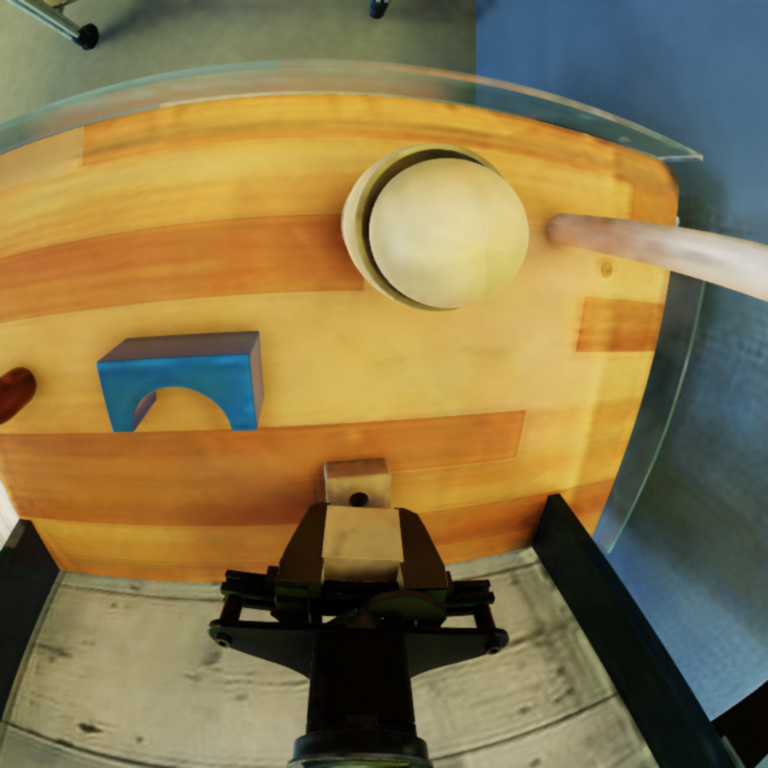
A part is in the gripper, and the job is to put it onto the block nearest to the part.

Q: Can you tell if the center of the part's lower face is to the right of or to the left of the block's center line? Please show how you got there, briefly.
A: Leading end at (360, 531), block at (359, 501)
Gap along the axis ≈ 17.1 mm
Pushed straight on, it lands at (355, 505)
Its miss has a component of 4.3 px to the left
Scale that way ≈ 2.14 px/mm
Offset = 4.3 / 2.14 = 2.0 mm
Answer: left

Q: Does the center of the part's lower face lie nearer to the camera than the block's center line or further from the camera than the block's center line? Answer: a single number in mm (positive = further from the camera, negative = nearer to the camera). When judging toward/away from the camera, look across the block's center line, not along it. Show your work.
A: Leading end at (360, 531), block at (359, 501)
Gap along the axis ≈ 17.1 mm
Pushed straight on, it lands at (355, 505)
Its miss has a component of 3.7 px further from the camera
Scale that way ≈ 1.58 px/mm
Offset = 3.7 / 1.58 = 2.3 mm
Answer: 2.3

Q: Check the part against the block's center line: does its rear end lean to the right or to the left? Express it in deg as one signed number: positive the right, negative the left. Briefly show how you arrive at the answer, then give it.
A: Leading end at (360, 531)
20 mm back along its center line: (360, 565)
If it were straight, that would be at (367, 565)
The difference has a component of 6.9 px to the left
At about 2.51 px/mm, that's 6.9 / 2.51 = 2.7 mm
Its rear end leans asin(2.7 / 20) = 8° that way, so its leading end points to the right
Answer: -8

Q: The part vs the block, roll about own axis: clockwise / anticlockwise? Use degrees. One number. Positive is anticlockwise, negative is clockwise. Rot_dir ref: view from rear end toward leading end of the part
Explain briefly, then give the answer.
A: Across its leading end, its midline runs from (326, 529) to (394, 532)
Matched to the block, that would run from (327, 530) to (394, 530)
So it's rolled about 4° clockwise
Answer: -4
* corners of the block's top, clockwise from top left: (325, 479), (392, 473), (390, 520), (328, 526)
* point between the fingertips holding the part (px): (360, 527)
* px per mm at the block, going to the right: 2.1
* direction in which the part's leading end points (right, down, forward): [-0.04, -0.41, 0.91]
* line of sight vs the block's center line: 41°
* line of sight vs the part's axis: 45°
